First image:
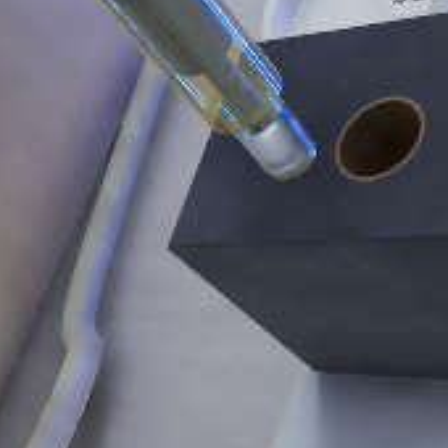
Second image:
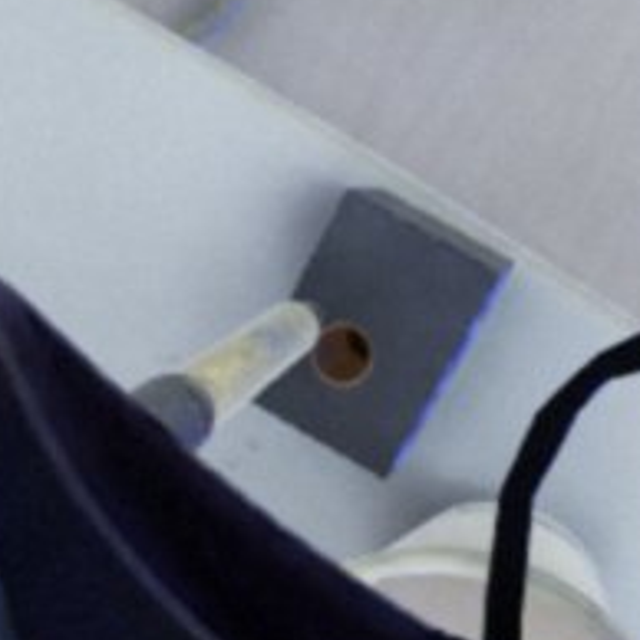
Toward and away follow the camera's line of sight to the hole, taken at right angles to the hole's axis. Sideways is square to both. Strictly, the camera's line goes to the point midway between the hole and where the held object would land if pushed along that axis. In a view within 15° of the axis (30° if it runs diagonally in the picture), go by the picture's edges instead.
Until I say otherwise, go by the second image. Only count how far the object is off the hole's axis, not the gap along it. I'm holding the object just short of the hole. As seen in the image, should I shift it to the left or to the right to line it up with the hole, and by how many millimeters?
To the right, 5.1 mm
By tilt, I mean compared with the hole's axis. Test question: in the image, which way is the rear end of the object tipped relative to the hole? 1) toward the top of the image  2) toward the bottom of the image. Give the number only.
2
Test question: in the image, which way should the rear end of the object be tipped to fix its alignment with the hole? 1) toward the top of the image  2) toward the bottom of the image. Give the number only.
1
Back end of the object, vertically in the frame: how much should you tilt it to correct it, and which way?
3°, up
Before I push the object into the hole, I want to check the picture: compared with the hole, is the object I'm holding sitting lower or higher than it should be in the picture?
higher
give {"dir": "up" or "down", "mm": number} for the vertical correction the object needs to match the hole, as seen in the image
{"dir": "down", "mm": 7.7}
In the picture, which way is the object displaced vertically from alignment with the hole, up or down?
Up
